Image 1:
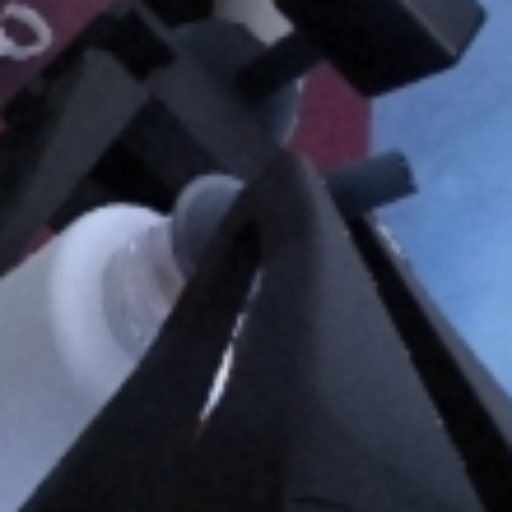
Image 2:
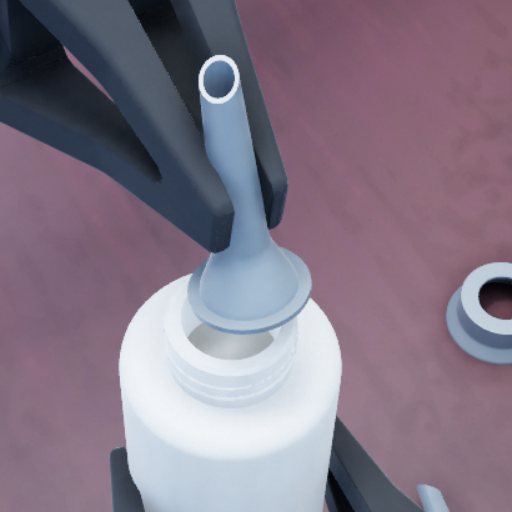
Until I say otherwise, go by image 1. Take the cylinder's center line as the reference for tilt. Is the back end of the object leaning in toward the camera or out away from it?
toward
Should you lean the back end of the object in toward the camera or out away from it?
away
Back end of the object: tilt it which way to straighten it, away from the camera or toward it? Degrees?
Away from the camera, 12°
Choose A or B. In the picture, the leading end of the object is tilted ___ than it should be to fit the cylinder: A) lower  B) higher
B
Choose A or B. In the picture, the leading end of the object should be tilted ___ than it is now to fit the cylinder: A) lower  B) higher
A
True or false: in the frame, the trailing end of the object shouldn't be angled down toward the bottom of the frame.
True
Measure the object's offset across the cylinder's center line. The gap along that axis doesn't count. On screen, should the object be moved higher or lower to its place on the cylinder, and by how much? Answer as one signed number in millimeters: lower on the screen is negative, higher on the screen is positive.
-3.4 mm
